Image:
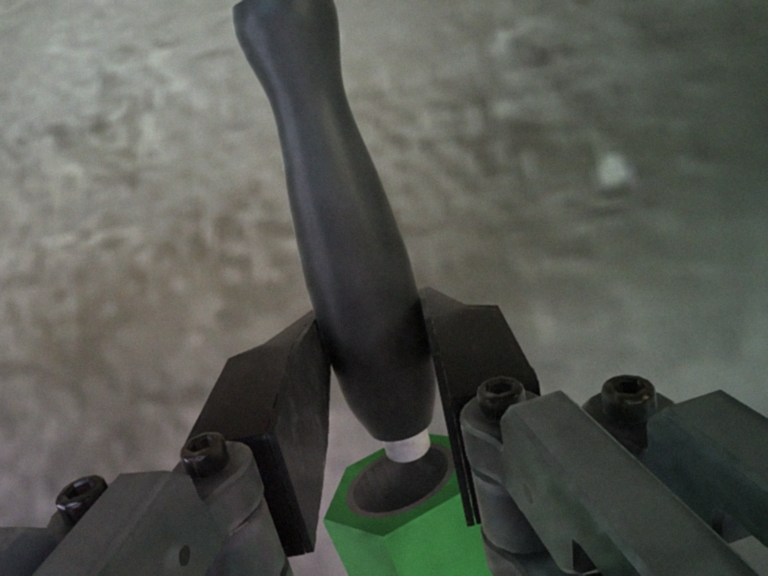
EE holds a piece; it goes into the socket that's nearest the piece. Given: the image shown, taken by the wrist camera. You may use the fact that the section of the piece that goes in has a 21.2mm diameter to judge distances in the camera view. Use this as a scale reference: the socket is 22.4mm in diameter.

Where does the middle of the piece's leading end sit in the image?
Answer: (408, 449)
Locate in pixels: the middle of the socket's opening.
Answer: (400, 477)
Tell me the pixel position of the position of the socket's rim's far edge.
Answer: (391, 454)
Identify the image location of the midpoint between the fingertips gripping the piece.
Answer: (374, 308)
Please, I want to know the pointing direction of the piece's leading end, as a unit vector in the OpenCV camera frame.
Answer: [0.25, 0.91, 0.32]
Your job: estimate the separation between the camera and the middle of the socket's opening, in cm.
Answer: 13.5 cm
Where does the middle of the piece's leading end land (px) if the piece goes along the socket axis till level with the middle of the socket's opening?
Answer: (413, 460)
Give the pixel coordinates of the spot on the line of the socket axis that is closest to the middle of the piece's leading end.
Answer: (395, 466)
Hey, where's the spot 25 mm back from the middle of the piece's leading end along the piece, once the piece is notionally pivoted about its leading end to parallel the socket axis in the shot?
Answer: (367, 352)
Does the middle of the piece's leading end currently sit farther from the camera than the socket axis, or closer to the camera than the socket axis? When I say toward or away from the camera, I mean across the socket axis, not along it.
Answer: Farther
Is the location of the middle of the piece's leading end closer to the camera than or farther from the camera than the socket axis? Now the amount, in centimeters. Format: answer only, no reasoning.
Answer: 0.44 cm farther
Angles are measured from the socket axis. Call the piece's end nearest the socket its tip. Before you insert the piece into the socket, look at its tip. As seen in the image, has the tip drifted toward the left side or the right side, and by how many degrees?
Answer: The left side, 6 degrees
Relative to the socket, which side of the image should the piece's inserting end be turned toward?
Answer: Right
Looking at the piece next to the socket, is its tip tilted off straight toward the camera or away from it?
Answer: Its tip is tilted off away from the camera.
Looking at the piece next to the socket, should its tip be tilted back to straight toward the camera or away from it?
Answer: Its tip should be tilted back toward the camera.
